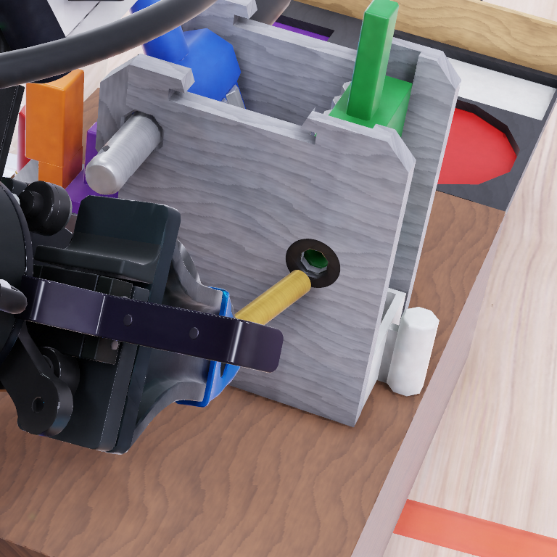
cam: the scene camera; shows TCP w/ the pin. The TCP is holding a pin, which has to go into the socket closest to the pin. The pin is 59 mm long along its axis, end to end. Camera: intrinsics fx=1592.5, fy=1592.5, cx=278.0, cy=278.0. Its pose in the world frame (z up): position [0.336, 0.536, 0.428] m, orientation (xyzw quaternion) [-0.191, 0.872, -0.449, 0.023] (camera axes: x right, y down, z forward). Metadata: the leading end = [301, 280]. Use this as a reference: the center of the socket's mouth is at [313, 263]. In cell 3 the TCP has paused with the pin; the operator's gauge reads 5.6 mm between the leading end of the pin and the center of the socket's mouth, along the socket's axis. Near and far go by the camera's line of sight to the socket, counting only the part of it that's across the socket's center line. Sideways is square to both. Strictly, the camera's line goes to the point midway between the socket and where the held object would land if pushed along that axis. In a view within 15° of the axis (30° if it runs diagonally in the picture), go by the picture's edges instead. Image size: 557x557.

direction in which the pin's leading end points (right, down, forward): [0.59, -0.43, 0.68]
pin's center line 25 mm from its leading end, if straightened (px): [272, 325]
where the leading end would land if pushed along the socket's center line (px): [307, 271]
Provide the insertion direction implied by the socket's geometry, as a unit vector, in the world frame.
[0.00, -1.00, 0.01]
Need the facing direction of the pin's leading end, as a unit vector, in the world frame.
[-0.26, -0.96, 0.01]
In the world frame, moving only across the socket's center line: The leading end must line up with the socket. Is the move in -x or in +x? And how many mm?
-x, 1 mm
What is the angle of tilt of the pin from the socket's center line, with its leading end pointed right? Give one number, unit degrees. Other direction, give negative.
+14
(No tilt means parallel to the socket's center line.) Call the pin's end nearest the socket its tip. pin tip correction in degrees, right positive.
-14
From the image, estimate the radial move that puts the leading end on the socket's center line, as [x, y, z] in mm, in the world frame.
[-1.3, 0.0, 3.6]
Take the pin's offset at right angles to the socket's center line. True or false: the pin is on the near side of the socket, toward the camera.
False
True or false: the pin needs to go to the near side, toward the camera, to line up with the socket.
True
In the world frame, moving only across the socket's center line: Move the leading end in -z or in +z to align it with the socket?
+z
